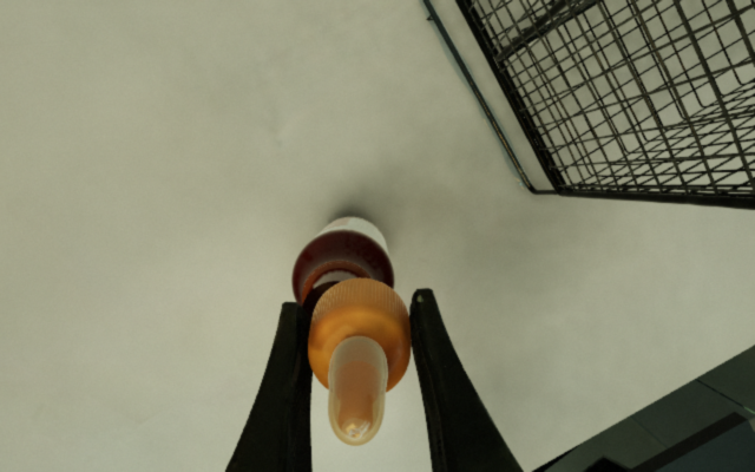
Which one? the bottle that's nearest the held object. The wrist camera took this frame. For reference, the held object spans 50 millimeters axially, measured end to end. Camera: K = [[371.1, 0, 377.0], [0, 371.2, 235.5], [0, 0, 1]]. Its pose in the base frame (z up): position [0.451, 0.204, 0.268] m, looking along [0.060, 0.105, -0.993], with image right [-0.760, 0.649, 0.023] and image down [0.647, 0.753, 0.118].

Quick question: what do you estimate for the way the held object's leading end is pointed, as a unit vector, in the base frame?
[-0.08, -0.09, -0.99]
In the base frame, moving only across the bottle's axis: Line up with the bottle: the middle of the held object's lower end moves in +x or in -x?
+x
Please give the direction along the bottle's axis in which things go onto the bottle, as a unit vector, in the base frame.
[0.00, 0.00, -1.00]
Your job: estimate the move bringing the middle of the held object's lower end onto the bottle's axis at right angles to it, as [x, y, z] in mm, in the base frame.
[6.5, -6.3, 0.0]
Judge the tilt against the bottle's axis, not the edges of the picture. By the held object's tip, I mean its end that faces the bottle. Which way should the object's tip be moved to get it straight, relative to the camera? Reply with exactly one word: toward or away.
away
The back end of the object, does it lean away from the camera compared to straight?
Yes
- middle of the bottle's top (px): [335, 314]
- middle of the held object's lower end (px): [360, 322]
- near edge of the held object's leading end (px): [368, 277]
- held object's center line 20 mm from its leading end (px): [359, 355]
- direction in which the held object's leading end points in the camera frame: [-0.02, -0.23, 0.97]
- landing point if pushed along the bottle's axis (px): [361, 316]
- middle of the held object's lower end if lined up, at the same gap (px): [334, 321]
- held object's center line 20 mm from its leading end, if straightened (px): [359, 347]
